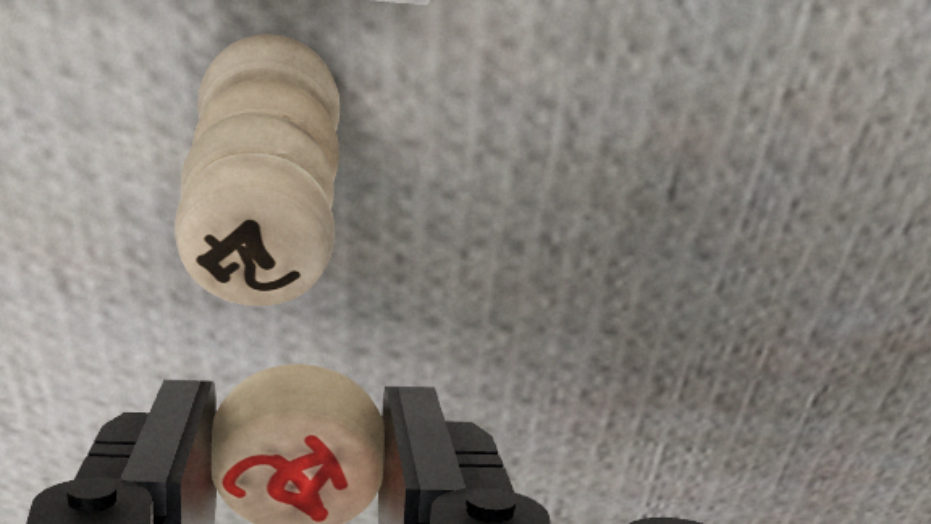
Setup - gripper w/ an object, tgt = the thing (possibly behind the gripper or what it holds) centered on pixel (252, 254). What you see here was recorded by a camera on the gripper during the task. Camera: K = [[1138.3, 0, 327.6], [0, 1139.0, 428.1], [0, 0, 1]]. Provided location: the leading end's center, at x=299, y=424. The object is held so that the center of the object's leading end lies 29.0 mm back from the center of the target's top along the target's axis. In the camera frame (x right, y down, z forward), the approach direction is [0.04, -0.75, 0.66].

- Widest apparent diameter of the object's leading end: 165 px
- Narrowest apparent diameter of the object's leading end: 126 px
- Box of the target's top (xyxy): [177, 193, 326, 309]
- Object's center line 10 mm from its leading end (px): x=297, y=472
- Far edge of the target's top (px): x=248, y=309
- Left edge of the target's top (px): x=176, y=246
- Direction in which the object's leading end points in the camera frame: [0.01, -0.65, 0.76]
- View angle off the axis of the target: 40.6 degrees
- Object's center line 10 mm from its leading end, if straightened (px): x=295, y=479
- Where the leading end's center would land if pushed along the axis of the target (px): x=309, y=289
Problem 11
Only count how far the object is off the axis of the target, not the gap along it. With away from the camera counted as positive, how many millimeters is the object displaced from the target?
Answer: 6 mm
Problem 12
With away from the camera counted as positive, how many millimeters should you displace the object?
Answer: -6 mm
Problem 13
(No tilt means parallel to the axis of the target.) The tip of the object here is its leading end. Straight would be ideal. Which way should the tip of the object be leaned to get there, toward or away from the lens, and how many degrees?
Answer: Toward the lens, 8.4°
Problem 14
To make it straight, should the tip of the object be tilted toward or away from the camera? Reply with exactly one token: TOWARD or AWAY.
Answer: TOWARD
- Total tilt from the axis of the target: 8.4 degrees
